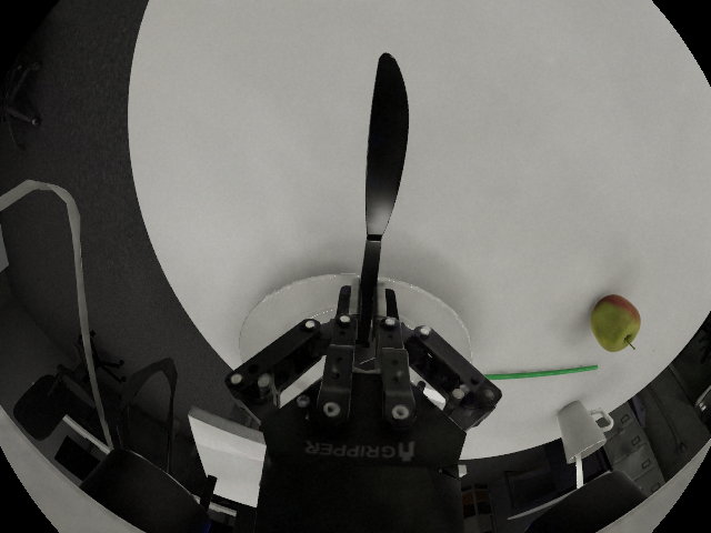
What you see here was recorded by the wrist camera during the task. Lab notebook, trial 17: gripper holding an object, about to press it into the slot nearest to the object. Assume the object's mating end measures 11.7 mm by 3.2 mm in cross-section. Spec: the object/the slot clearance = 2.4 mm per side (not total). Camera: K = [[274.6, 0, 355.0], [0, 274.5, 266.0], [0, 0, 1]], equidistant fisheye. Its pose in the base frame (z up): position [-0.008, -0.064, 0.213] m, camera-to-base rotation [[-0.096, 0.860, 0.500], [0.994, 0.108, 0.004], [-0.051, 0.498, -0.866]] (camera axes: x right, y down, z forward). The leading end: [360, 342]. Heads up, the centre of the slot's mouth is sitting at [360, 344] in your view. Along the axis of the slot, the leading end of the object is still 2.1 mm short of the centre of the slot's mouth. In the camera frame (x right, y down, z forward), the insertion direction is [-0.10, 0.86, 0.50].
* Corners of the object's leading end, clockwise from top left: [353, 341], [367, 341], [367, 344], [353, 344]
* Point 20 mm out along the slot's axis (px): [362, 327]
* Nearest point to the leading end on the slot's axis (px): [360, 342]
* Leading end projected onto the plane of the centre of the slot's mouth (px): [360, 344]
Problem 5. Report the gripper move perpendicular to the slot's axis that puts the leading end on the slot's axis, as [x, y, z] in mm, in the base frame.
[0.0, 0.0, -0.6]
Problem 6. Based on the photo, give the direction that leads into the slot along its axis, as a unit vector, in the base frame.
[1.00, 0.00, 0.00]
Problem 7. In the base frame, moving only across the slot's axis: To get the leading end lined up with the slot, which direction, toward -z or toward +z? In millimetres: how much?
1 mm -z
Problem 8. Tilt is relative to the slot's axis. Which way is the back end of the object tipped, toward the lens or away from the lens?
Toward the lens
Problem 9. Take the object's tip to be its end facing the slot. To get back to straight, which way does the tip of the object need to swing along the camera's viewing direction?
Toward the camera
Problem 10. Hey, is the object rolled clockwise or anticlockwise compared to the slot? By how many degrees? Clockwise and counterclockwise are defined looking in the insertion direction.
1° anticlockwise
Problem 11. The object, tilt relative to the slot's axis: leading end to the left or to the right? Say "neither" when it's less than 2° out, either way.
neither
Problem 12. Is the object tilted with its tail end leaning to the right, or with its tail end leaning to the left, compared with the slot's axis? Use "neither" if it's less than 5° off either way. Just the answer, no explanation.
neither
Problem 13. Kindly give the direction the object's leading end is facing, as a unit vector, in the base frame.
[0.97, 0.03, -0.25]
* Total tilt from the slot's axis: 14°
